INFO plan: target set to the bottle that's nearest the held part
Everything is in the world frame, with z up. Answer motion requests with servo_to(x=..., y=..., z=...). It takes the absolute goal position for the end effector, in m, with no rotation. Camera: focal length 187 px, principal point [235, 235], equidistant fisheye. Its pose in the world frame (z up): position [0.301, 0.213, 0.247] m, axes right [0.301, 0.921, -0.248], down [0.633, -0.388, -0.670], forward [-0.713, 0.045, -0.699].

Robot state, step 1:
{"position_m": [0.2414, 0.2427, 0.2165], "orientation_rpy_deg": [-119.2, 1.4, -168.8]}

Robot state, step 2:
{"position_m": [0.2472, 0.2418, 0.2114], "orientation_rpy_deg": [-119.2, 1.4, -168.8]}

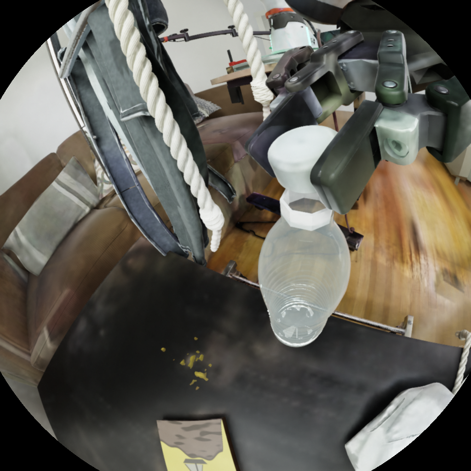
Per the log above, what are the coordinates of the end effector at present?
[0.2472, 0.2418, 0.2114]
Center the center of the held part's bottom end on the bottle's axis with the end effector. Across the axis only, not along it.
servo_to(x=0.2482, y=0.2388, z=0.2114)
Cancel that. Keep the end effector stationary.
servo_to(x=0.2472, y=0.2418, z=0.2114)
